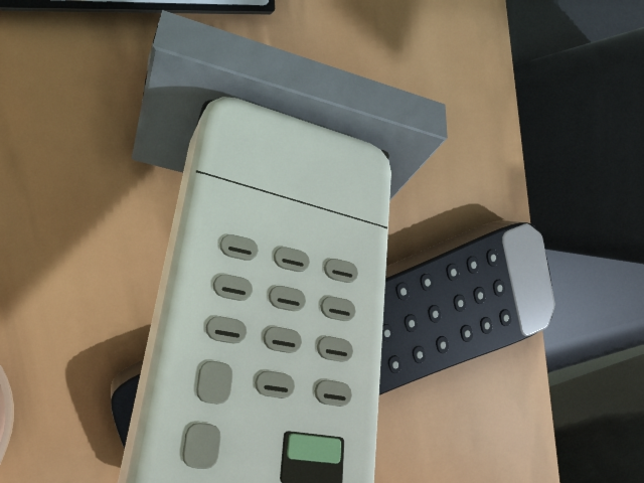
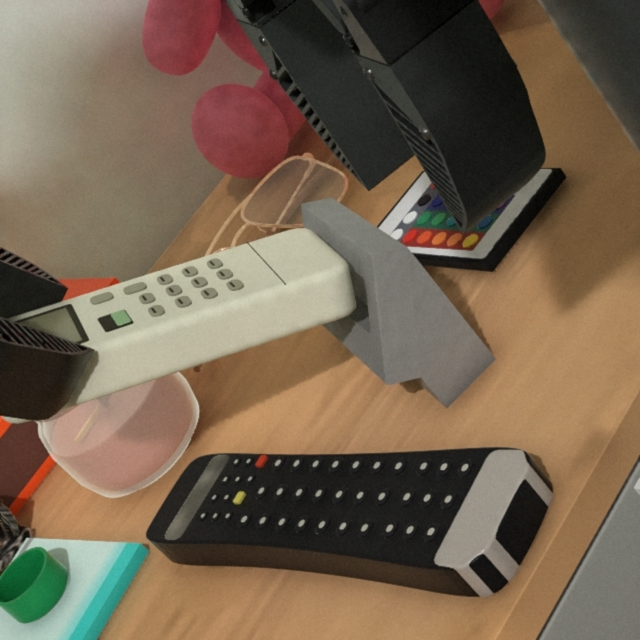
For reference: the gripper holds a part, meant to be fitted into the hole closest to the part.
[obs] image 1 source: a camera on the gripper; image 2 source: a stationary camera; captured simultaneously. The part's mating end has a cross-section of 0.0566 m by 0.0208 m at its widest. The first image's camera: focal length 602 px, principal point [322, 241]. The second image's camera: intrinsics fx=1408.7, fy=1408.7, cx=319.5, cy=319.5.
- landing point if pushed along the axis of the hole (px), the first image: [294, 130]
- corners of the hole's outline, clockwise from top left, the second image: [315, 241], [364, 278], [371, 335], [322, 293]
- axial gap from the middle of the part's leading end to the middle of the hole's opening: 2 mm
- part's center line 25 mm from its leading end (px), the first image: [284, 210]
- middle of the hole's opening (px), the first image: [291, 148]

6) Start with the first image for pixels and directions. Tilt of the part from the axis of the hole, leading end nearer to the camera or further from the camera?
nearer

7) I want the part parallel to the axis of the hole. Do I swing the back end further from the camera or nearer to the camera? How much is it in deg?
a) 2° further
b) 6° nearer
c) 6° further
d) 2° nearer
b
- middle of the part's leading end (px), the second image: [334, 265]
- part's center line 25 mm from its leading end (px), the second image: [275, 285]
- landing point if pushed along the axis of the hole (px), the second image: [338, 265]
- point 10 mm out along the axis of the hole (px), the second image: [318, 291]
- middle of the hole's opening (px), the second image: [342, 286]

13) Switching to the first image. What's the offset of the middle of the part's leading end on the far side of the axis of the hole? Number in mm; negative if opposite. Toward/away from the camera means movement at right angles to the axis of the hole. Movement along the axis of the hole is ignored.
-9

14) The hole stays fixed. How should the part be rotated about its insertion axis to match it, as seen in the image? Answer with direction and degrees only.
counterclockwise 3 degrees

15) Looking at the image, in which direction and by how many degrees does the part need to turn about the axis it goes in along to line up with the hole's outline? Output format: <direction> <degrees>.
counterclockwise 3
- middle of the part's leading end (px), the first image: [294, 135]

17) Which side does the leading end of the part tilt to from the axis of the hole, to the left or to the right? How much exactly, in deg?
1° right

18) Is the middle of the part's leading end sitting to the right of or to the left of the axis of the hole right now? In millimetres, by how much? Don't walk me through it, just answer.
0 mm

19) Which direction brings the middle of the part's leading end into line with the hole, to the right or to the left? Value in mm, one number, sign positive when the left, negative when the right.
0

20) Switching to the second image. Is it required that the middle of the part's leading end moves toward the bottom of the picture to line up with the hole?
yes

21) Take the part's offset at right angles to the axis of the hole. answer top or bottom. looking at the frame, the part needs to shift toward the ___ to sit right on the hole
bottom

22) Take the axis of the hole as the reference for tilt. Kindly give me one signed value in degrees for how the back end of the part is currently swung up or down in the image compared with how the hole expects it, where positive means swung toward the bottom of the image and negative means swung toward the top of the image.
+5°
